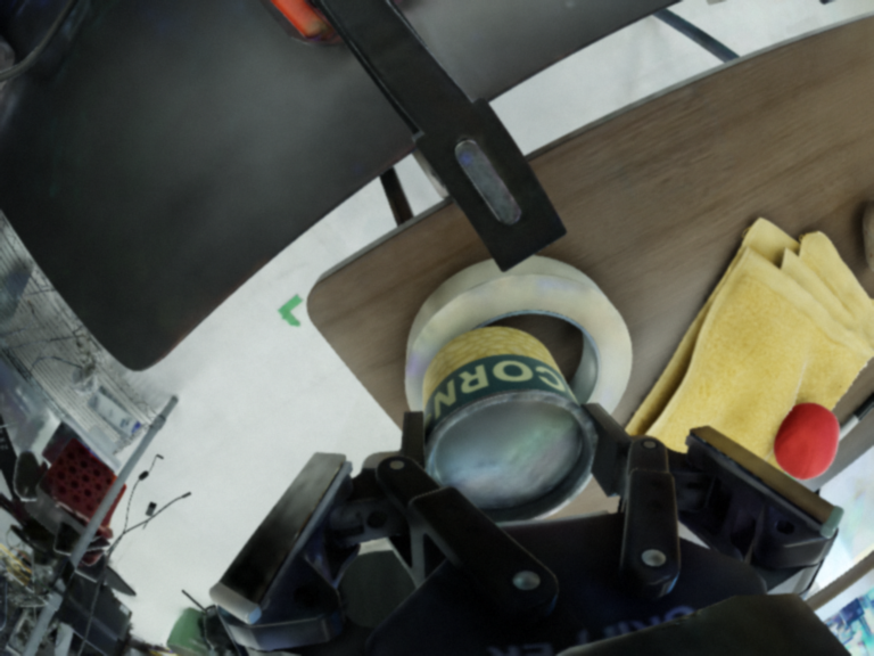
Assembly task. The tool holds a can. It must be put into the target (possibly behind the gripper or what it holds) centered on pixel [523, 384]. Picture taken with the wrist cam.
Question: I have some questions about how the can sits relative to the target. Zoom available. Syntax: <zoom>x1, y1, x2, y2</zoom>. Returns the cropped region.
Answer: <zoom>250, 200, 660, 610</zoom>
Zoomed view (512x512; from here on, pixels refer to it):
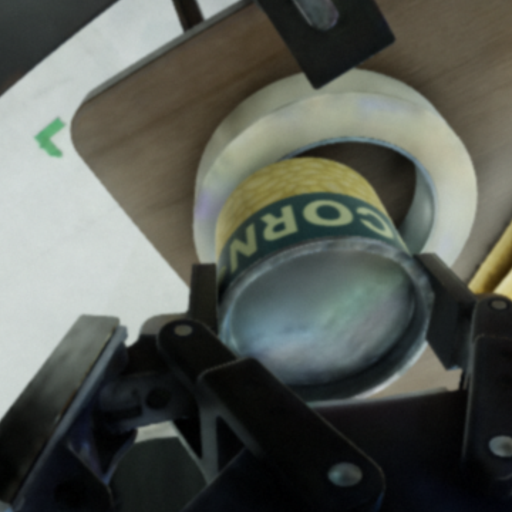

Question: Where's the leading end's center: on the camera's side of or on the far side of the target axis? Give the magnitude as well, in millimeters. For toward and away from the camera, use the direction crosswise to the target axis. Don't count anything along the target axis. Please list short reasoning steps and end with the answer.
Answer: Leading end at [301, 235], target at [341, 229]
Gap along the axis ≈ 4.8 mm
Pushed straight in, it lands at [299, 227]
Its miss has a component of 12.8 px towards the camera
Scale that way ≈ 2.08 px/mm
Offset = 12.8 / 2.08 = 6.2 mm
=> camera's side, 6.2 mm

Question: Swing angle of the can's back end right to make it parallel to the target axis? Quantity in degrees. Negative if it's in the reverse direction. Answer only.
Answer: -2

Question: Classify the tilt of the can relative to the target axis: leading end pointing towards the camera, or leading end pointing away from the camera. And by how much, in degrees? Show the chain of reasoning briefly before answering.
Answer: Leading end at [301, 235]
50 mm back along its center line: [323, 323]
If it were straight, that would be at [321, 333]
The difference has a component of 8.7 px towards the camera
At about 2.24 px/mm, that's 8.7 / 2.24 = 3.9 mm
Its back end leans asin(3.9 / 50) = 4° that way, so its leading end points away from the camera
=> away, 4°

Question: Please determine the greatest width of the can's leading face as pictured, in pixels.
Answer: 169 px

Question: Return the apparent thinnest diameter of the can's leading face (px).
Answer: 142 px

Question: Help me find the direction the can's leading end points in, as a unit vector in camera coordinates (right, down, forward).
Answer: [-0.03, -0.40, 0.92]
